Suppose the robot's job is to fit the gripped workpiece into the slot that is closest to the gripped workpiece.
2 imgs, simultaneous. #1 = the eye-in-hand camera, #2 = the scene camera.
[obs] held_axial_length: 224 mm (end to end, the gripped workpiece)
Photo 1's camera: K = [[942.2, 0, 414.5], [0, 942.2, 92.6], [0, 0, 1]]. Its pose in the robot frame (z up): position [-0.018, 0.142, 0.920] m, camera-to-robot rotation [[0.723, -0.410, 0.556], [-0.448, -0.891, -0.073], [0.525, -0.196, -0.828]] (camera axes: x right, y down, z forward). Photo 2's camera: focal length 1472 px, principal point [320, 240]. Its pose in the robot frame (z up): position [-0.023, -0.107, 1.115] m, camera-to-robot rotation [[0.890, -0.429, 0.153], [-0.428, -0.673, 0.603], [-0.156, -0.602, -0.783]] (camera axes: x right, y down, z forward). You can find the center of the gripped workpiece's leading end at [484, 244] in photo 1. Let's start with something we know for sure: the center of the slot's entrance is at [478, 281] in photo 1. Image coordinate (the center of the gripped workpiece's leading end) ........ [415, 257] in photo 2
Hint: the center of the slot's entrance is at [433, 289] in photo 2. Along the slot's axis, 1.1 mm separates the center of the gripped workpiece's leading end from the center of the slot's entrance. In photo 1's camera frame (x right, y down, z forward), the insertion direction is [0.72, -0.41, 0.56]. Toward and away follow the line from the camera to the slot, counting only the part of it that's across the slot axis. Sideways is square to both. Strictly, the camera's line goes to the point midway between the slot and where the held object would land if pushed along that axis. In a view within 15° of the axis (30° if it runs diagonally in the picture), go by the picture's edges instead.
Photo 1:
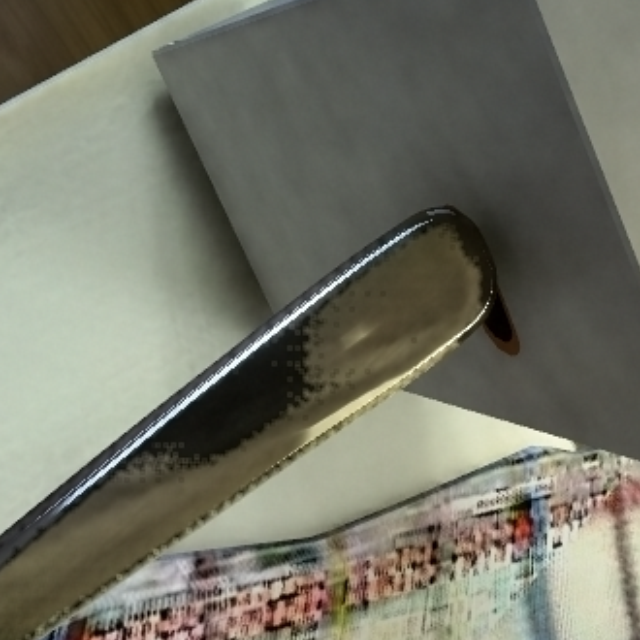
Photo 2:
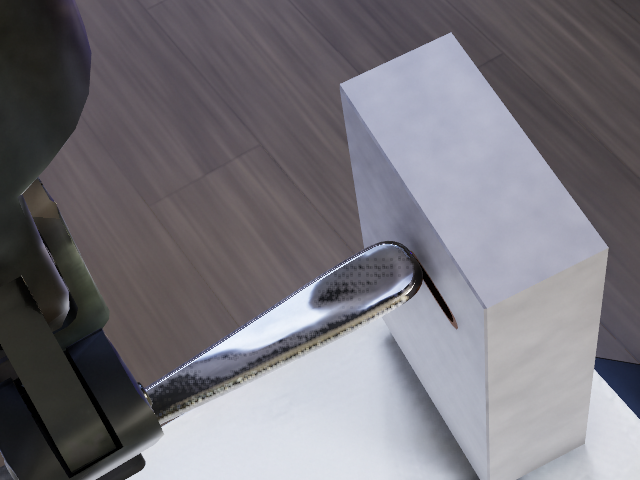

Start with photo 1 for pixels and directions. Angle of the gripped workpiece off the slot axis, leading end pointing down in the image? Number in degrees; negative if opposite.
0
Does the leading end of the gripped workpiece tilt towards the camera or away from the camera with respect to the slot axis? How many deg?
5° towards
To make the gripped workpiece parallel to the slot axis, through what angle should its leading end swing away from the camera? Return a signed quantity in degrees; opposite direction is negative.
5
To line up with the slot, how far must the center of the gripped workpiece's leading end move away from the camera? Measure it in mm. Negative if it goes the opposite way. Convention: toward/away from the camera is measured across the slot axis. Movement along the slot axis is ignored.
9.2
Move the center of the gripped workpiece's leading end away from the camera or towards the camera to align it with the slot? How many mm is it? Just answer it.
9.2 mm away
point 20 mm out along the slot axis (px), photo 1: [379, 356]
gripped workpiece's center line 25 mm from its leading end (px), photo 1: [346, 346]
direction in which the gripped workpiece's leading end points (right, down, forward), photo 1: [0.75, -0.45, 0.49]
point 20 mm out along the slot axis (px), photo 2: [365, 323]
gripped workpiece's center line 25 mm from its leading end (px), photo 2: [332, 305]
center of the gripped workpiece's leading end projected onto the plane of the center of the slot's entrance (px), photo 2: [419, 256]
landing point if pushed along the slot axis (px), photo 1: [489, 240]
